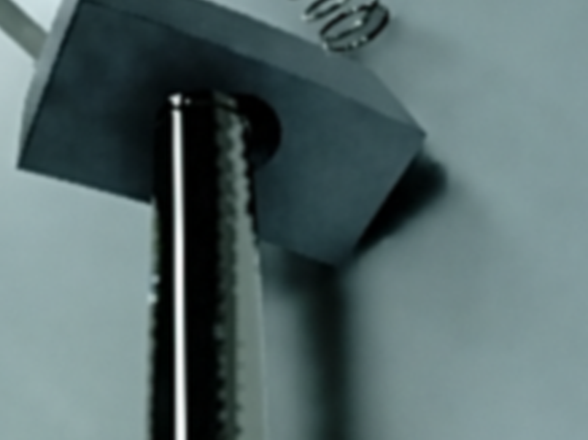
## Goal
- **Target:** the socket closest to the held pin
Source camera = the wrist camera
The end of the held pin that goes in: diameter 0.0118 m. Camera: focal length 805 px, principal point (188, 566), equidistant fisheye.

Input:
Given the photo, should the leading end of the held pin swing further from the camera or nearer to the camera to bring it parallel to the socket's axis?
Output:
Further
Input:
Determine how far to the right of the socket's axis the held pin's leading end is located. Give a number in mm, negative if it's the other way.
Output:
-3
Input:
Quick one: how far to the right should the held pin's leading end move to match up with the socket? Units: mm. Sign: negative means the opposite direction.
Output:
3
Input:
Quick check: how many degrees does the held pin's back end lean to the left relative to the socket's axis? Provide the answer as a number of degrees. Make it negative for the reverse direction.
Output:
11.9
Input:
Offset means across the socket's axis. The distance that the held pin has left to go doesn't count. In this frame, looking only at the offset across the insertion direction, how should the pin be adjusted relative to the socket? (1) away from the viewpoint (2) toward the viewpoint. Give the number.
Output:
1
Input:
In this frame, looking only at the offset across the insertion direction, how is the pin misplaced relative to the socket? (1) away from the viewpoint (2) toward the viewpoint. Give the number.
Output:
2
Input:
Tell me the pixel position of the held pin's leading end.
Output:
(202, 123)
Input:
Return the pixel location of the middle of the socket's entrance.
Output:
(234, 135)
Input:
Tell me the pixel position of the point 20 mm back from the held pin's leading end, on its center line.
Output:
(204, 239)
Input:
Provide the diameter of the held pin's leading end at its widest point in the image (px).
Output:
95
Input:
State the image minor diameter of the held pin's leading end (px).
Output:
68
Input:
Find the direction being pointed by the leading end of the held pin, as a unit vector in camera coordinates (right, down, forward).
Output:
[0.00, -0.95, 0.30]
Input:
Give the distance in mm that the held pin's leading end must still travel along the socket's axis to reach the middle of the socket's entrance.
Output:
3 mm
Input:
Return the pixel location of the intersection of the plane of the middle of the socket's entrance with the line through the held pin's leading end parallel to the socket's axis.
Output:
(199, 116)
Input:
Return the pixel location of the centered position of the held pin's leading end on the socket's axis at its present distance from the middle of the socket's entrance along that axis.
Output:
(238, 143)
